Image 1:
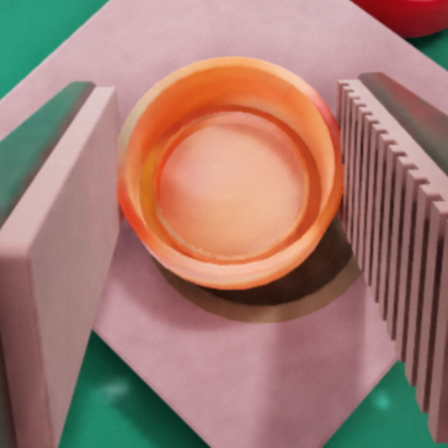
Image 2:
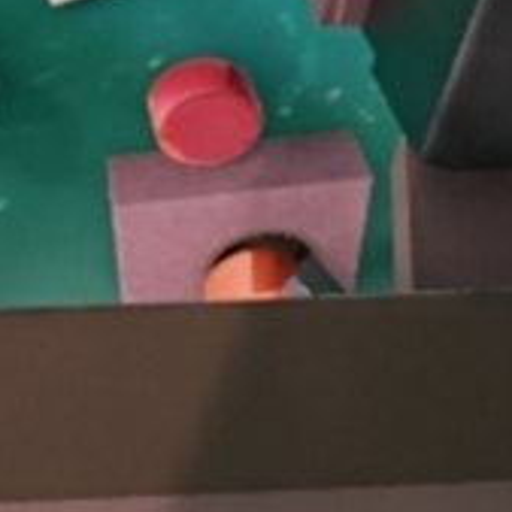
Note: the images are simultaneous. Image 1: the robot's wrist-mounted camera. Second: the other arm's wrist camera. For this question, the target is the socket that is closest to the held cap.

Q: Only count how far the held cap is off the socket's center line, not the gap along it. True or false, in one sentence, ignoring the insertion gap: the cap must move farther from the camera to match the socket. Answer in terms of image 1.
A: False, it must not move farther from the camera.
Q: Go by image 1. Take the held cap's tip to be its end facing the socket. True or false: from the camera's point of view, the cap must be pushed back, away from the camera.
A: False
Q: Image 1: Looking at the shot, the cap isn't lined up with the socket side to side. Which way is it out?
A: Left
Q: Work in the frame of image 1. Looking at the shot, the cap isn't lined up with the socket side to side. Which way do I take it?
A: Right
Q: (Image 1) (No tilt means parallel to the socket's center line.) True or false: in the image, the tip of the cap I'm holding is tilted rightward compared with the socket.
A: False
